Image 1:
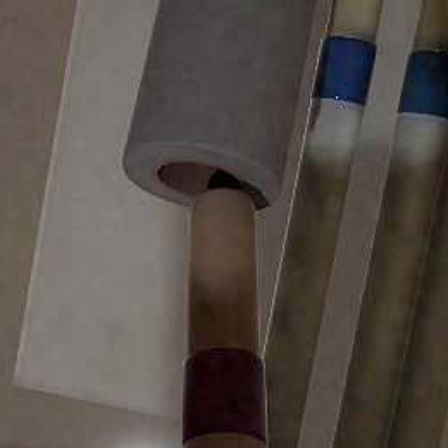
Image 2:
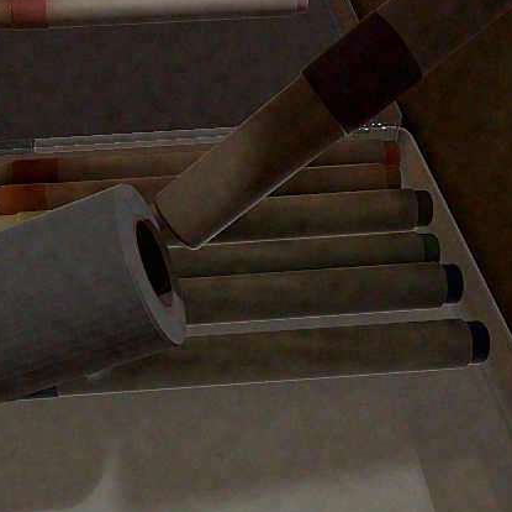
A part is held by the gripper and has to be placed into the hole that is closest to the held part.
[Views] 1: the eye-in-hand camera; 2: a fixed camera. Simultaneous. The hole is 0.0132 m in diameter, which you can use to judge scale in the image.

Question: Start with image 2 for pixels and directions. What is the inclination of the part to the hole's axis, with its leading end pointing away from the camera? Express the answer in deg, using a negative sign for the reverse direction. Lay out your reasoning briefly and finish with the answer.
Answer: If it were straight, the part would be seen about 79° from end-on
It's seen about 78° from end-on
Its back end leans 79 - 78 = 1° nearer to the camera, so its leading end points further from the camera
So: 1
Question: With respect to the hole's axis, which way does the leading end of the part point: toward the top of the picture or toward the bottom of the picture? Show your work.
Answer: Leading end at (172, 225)
30 mm back along its center line: (346, 86)
If it were straight, that would be at (379, 151)
The difference has a component of 72.1 px toward the top of the picture
At about 7.63 px/mm, that's 72.1 / 7.63 = 9.4 mm
Its back end leans asin(9.4 / 30) = 18° that way, so its leading end points toward the bottom of the picture
So: down
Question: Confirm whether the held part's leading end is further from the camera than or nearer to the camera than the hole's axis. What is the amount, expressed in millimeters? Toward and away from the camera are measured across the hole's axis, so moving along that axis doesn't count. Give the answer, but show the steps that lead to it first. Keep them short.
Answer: Image 2: leading end at (172, 225), hole at (154, 264)
Image 1: leading end at (221, 205), hole at (200, 181)
Let g be the gap along the axis, d the offset away from image 2's camera, and s the offset downward in image 2
s ≈ -4.3 mm
In image 2 it looks 4.2 mm out along the axis: 0.97 g + 0.23 d = 4.2
In image 1 it looks 3.8 mm across the axis (right is positive): 0.82 d - 0.58 s = 3.8
Solving: g = 4.0 mm, d = 1.6 mm
So: further, 1.6 mm
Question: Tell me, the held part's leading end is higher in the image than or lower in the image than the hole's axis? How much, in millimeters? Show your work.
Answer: Leading end at (172, 225), hole at (154, 264)
Gap along the axis ≈ 4.0 mm
Pushed straight in, it lands at (147, 234)
Its miss has a component of 30.2 px toward the top of the picture
Scale that way ≈ 7.0 px/mm
Offset = 30.2 / 7.0 = 4.3 mm
So: higher, 4.3 mm
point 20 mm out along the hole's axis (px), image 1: (173, 307)
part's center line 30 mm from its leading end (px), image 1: (223, 390)
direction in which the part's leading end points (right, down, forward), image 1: [0.03, -0.87, 0.50]
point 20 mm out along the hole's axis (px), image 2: (288, 217)
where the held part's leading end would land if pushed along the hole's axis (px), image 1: (226, 180)
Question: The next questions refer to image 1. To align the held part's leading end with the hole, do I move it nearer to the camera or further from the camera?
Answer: further
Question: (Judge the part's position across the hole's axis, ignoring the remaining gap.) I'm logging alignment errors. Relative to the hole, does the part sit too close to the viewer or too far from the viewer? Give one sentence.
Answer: It sits too close to the viewer.
